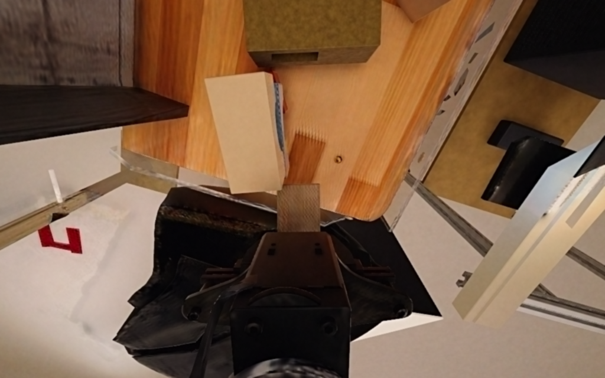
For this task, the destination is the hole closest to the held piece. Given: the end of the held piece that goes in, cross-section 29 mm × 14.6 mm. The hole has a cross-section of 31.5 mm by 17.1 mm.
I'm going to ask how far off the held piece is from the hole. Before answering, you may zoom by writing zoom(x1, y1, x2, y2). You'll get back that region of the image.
zoom(120, 10, 440, 330)
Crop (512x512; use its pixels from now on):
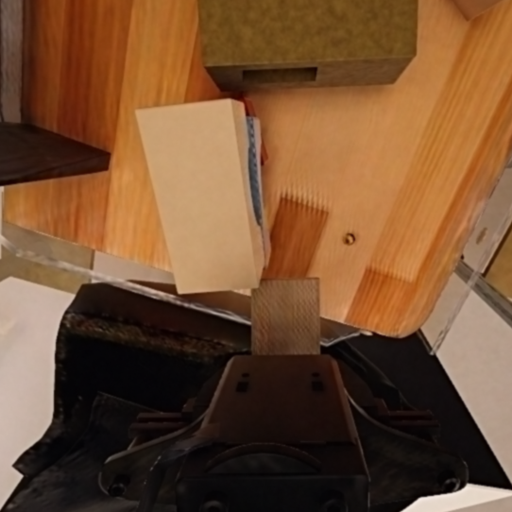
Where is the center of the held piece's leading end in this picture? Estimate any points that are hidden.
[285, 278]
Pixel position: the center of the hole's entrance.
[278, 76]
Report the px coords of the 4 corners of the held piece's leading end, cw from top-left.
[250, 279], [254, 278], [317, 277], [319, 277]
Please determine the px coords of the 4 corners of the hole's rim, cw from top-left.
[236, 70], [317, 66], [315, 81], [243, 84]
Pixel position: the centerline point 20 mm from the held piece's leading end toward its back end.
[286, 323]
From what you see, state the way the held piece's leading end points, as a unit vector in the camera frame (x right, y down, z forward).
[-0.02, -1.00, -0.04]
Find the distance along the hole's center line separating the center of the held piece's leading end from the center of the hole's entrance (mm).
83.1 mm
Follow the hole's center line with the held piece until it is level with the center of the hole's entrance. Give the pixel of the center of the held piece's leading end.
[277, 70]
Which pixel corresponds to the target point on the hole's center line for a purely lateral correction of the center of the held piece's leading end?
[285, 275]
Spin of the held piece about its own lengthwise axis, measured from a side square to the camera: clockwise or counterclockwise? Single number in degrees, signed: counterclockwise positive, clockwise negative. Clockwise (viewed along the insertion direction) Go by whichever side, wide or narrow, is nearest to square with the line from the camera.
1
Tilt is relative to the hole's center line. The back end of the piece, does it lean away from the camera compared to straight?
No
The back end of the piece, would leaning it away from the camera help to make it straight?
Yes
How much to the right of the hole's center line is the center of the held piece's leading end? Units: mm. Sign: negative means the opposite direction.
-0.2
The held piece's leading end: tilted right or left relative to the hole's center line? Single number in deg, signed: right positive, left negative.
1
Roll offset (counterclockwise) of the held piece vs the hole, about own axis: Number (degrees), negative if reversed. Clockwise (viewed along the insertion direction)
-2
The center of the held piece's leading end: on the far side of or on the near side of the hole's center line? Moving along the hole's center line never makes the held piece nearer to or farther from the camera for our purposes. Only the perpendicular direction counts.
Near side
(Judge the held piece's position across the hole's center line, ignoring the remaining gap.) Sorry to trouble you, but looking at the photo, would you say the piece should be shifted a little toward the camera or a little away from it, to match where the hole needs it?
away
